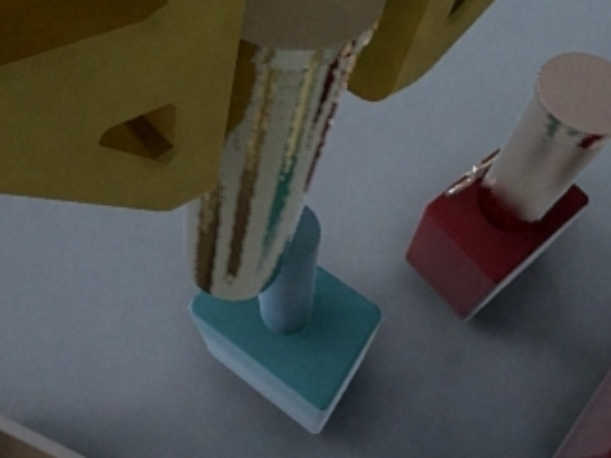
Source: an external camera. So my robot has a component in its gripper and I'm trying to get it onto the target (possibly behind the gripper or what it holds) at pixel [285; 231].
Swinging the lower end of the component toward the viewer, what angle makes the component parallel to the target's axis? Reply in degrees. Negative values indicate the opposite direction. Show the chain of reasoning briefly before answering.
If it were straight, the component would be seen about 20° from end-on
It's seen about 25° from end-on
Its top leans 25 - 20 = 5° away from the viewer, so its lower end points toward the viewer
=> -5

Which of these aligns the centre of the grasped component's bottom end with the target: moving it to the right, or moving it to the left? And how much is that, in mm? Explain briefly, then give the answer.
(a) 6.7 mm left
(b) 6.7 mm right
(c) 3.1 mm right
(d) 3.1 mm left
Lower end at (234, 251), target at (285, 231)
Gap along the axis ≈ 3.1 mm
Pushed straight on, it lands at (236, 259)
Its miss has a component of 51.9 px to the left
Scale that way ≈ 7.69 px/mm
Offset = 51.9 / 7.69 = 6.7 mm
=> b

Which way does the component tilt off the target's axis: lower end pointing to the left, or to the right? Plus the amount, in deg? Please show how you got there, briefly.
Lower end at (234, 251)
30 mm back along its center line: (262, 102)
If it were straight, that would be at (209, 128)
The difference has a component of 54.8 px to the right
At about 11.64 px/mm, that's 54.8 / 11.64 = 4.7 mm
Its top leans asin(4.7 / 30) = 9° that way, so its lower end points to the left
=> 9 deg left

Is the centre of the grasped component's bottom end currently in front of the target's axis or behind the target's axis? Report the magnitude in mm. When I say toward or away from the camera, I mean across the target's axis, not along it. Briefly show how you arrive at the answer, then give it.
Lower end at (234, 251), target at (285, 231)
Gap along the axis ≈ 3.1 mm
Pushed straight on, it lands at (236, 259)
Its miss has a component of 22.3 px toward the viewer
Scale that way ≈ 7.38 px/mm
Offset = 22.3 / 7.38 = 3.0 mm
=> 3.0 mm in front
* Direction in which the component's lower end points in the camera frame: [-0.17, 0.63, 0.75]
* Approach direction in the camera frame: [-0.02, 0.56, 0.83]
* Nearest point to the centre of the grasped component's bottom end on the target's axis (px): (285, 222)
